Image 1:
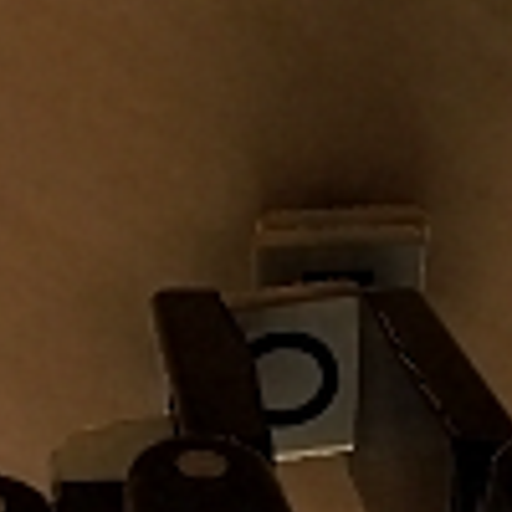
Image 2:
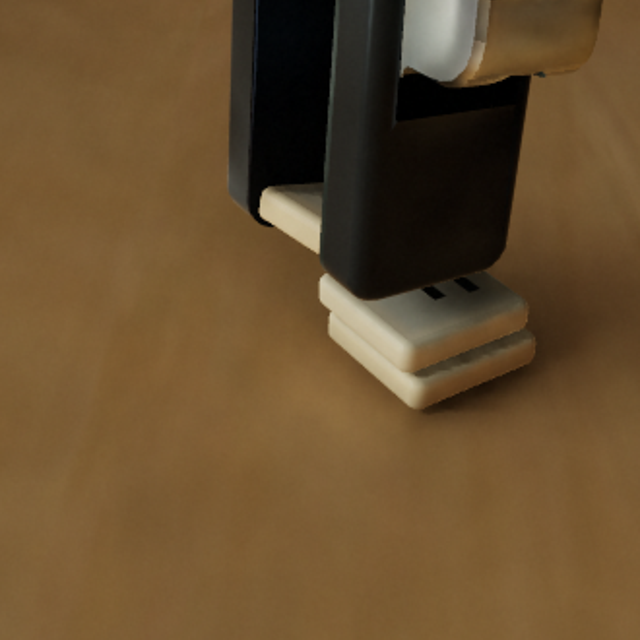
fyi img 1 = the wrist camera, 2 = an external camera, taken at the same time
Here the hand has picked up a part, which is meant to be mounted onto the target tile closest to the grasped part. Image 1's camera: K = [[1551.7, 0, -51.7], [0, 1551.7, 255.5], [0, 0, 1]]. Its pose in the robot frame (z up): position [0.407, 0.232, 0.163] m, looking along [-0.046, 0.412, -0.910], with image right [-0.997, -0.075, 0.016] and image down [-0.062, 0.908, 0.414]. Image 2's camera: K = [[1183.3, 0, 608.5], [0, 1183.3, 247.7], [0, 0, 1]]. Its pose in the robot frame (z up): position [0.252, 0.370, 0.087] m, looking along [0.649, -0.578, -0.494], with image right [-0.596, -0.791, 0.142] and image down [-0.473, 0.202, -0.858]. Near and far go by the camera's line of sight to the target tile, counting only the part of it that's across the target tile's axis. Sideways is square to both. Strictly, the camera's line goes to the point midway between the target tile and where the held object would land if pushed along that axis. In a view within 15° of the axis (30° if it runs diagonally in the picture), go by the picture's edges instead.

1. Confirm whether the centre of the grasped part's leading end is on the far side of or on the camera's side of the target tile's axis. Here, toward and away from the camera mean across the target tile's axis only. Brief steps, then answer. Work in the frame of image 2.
Image 2: leading end at [365, 236], target tile at [425, 287]
Image 1: leading end at [276, 367], target tile at [337, 316]
Let g be the gap along the axis, d the offset away from image 2's camera, and s the offset to the right in image 2
s ≈ -7.5 mm
In image 2 it looks 5.6 mm out along the axis: 0.84 g + 0.54 d + 0.02 s = 5.6
In image 1 it looks 2.0 mm out along the axis: 0.51 g - 0.78 d - 0.37 s = 2.0
Solving: g = 4.4 mm, d = 3.9 mm
Answer: far side
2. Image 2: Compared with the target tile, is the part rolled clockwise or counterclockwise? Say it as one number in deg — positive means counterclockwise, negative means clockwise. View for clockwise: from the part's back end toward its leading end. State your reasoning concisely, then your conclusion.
Across its leading end, its midline runs from [302, 248] to [422, 225]
Matched to the target tile, that would run from [297, 244] to [427, 229]
So it's rolled about 6° counterclockwise
Answer: +6
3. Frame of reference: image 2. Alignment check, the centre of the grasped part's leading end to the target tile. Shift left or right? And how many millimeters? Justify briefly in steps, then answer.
Leading end at [365, 236], target tile at [425, 287]
Gap along the axis ≈ 4.3 mm
Pushed straight on, it lands at [363, 267]
Its miss has a component of 62.5 px left
Scale that way ≈ 8.37 px/mm
Offset = 62.5 / 8.37 = 7.5 mm
Answer: right, 7.5 mm
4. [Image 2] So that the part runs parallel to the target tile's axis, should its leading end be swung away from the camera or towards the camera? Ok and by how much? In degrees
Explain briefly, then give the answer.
If it were straight, the part would be seen about 60° from end-on
It's seen about 67° from end-on
Its back end leans 67 - 60 = 7° away from the camera, so its leading end points towards the camera
Answer: away, 7 deg
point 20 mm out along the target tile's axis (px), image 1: [386, 406]
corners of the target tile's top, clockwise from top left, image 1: [256, 243], [429, 235], [415, 386], [249, 394]
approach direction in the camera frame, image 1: [-0.02, -0.41, 0.91]
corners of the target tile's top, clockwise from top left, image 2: [314, 272], [441, 233], [535, 301], [406, 350]
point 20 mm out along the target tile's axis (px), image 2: [436, 137]
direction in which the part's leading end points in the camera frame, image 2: [-0.24, 0.90, 0.36]
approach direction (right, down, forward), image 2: [-0.14, 0.86, 0.49]
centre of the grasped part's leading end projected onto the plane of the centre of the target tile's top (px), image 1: [268, 349]
